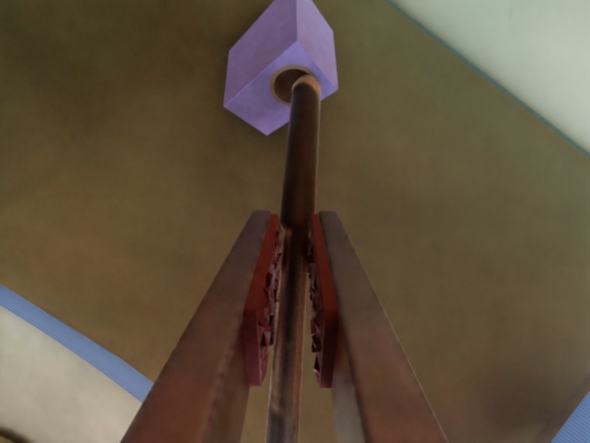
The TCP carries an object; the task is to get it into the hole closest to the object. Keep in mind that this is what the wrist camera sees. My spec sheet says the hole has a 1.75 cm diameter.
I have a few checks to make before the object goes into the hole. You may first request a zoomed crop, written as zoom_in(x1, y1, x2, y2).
zoom_in(220, 0, 390, 170)
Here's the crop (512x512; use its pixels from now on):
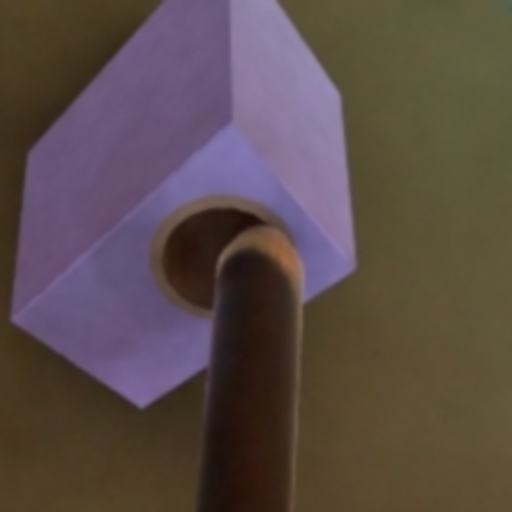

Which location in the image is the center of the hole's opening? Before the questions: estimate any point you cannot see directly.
(223,263)

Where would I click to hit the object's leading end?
(261,250)

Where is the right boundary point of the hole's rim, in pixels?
(284,260)

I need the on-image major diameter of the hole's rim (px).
122 px

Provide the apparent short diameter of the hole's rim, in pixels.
104 px

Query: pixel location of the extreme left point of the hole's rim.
(161,266)

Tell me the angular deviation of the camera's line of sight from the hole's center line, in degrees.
42°

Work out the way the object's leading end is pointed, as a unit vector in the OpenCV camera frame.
[0.07, -0.94, 0.32]

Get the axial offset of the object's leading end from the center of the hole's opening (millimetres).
3.3 mm

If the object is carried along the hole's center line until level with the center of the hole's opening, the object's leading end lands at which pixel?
(260,232)

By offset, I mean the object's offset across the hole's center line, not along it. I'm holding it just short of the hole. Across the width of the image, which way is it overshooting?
To the right.

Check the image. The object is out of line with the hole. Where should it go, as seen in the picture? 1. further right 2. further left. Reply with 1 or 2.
2

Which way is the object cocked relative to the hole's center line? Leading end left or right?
right

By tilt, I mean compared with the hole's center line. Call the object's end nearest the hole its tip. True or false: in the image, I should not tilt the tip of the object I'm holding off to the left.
False

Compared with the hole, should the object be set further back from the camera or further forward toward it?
Further back

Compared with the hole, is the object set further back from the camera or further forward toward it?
Further forward
